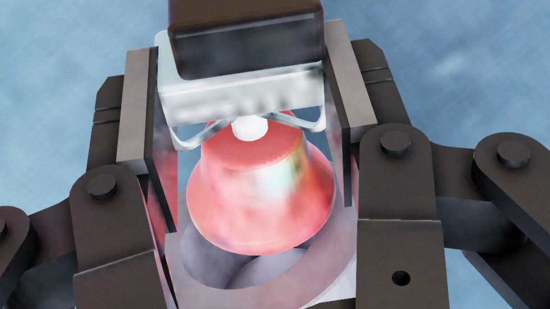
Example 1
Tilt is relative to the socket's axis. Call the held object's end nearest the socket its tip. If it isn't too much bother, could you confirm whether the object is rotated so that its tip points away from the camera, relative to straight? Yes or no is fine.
Yes
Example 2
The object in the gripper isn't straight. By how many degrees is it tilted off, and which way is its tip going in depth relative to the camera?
10°, tip away from the camera
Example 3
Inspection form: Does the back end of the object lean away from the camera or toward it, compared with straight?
The back end leans 10° toward the camera.
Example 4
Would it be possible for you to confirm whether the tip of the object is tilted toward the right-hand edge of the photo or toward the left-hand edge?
It is tilted toward the left-hand edge.
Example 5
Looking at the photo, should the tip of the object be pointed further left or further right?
It should be pointed further right.
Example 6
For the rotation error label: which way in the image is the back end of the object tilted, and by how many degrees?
Right, 8°
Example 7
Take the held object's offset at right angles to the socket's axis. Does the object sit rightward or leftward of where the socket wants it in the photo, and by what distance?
Rightward, 7 mm
